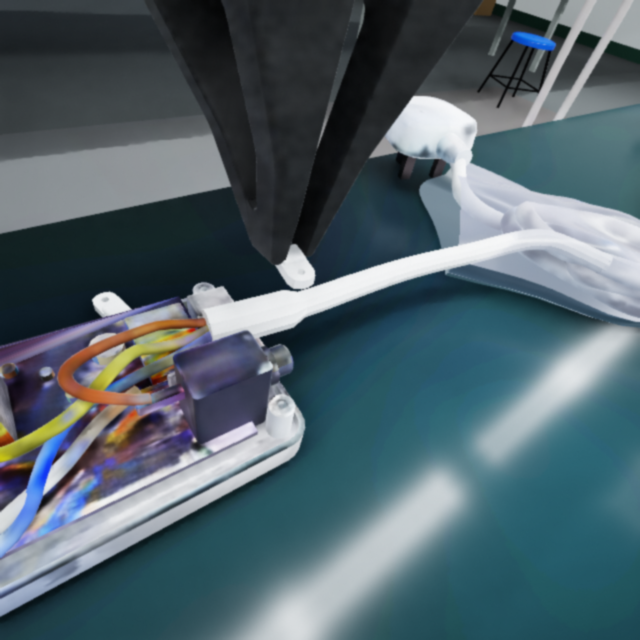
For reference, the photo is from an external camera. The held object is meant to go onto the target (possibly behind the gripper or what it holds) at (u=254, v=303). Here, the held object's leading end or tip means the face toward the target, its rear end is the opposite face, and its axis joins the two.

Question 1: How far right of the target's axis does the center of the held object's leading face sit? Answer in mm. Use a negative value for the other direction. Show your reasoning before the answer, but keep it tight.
Leading end at (288, 264), target at (254, 303)
Gap along the axis ≈ 10.2 mm
Pushed straight on, it lands at (285, 290)
Its miss has a component of 29.5 px right
Scale that way ≈ 3.44 px/mm
Offset = 29.5 / 3.44 = 8.6 mm
So: 8.6
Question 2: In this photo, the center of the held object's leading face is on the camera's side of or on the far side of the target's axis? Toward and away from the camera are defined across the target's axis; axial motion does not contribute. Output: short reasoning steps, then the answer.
Leading end at (288, 264), target at (254, 303)
Gap along the axis ≈ 10.2 mm
Pushed straight on, it lands at (285, 290)
Its miss has a component of 16.0 px away from the camera
Scale that way ≈ 2.33 px/mm
Offset = 16.0 / 2.33 = 6.9 mm
So: far side
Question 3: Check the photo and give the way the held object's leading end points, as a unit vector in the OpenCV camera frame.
[-0.17, 0.68, 0.72]
